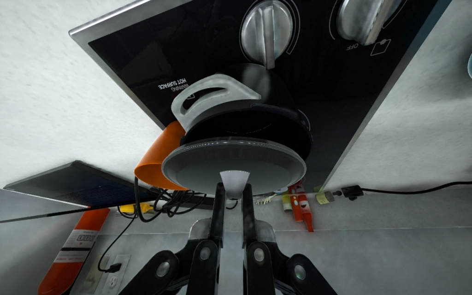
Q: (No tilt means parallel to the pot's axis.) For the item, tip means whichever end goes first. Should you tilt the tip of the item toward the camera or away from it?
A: away
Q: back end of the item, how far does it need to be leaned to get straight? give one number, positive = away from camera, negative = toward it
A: -5°
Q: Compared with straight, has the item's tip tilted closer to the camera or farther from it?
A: Closer to the camera.
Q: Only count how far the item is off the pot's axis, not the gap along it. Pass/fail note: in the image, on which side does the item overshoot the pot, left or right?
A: Left
